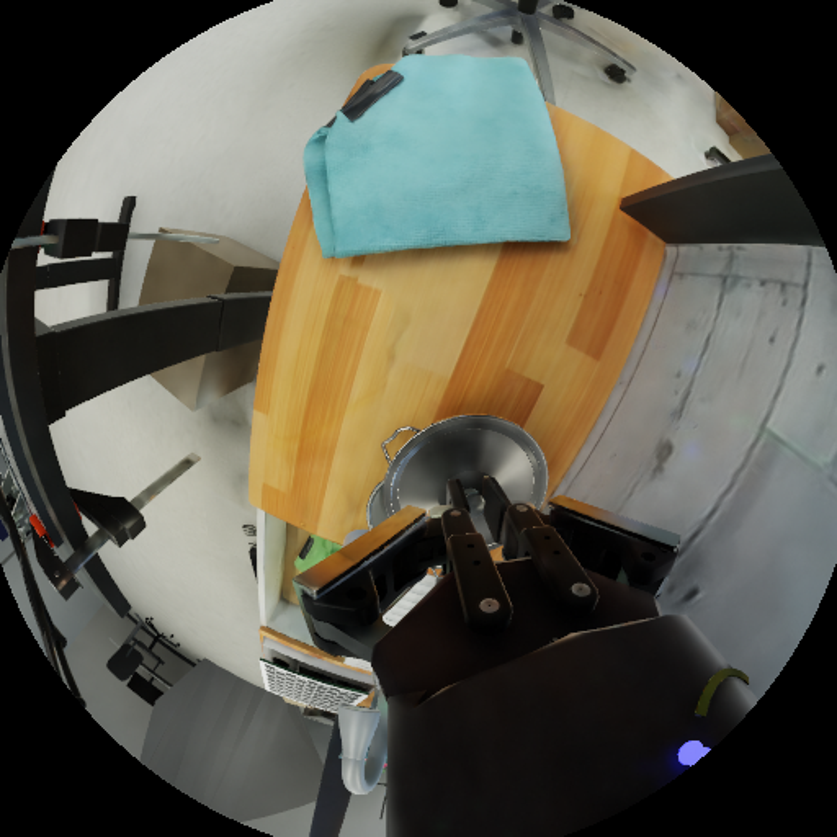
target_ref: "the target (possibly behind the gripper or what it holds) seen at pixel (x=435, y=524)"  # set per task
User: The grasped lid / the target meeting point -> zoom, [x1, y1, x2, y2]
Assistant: [320, 240, 720, 640]
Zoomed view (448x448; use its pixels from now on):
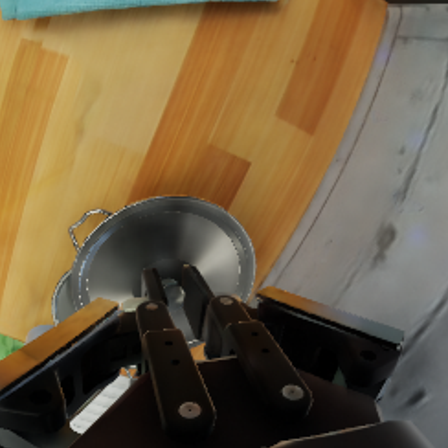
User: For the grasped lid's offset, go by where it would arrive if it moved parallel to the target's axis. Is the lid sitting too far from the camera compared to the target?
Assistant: No
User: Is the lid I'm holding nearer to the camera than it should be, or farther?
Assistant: It's nearer than it should be.
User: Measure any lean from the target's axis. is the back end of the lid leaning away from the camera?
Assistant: no
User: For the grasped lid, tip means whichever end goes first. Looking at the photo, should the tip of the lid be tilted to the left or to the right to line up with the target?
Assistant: To the right.
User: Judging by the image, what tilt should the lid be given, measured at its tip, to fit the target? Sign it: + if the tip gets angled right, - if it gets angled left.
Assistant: 7.7°
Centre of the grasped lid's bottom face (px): [165, 284]
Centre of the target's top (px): [129, 319]
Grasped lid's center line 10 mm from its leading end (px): [169, 294]
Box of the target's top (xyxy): [50, 251, 208, 369]
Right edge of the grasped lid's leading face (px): [252, 277]
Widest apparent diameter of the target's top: 158 px
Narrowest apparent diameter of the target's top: 118 px
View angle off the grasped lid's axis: 34.8°
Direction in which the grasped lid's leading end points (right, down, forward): [-0.02, -0.33, 0.94]
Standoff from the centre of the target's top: 12.6 mm
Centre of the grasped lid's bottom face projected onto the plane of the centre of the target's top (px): [165, 270]
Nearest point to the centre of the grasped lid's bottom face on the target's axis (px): [127, 333]
